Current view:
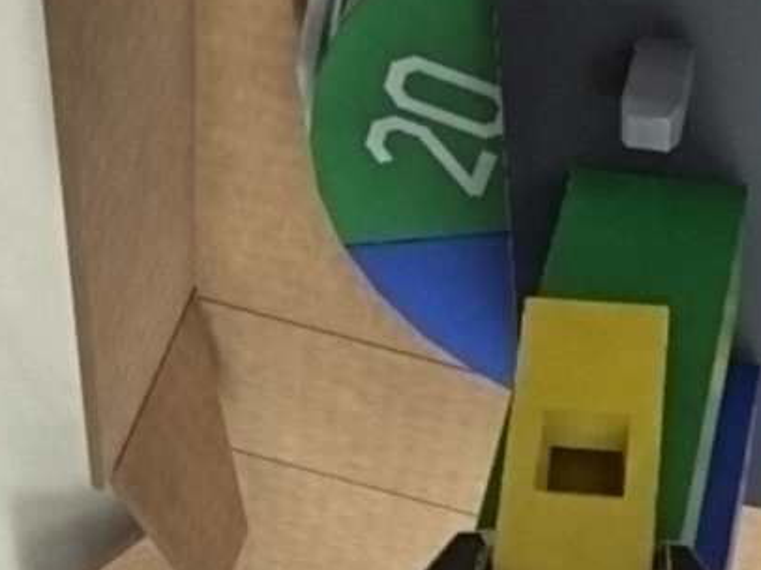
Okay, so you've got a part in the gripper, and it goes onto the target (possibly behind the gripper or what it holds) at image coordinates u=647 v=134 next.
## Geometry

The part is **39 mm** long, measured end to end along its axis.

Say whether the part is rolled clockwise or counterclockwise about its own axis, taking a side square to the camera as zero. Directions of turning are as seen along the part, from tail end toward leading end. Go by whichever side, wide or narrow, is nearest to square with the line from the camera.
counterclockwise
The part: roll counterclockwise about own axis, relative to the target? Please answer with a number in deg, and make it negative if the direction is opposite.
-1.5
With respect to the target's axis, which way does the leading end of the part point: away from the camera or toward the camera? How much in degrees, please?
away, 1.3°
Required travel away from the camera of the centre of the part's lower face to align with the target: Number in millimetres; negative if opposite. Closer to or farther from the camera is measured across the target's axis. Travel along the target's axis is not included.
0.5
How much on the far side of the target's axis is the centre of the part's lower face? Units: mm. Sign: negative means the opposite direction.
-0.5
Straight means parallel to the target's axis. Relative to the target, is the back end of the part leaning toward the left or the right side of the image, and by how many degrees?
Toward the right side, 6.4 degrees
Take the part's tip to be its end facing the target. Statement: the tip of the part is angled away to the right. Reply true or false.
false
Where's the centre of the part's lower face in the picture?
(595, 344)
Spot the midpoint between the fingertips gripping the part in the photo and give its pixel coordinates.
(571, 550)
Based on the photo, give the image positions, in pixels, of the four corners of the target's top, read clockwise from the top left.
(622, 112), (674, 118), (672, 155), (621, 149)
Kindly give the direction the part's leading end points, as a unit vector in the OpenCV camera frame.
[0.12, -0.81, 0.58]
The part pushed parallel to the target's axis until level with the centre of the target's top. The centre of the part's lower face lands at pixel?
(647, 130)
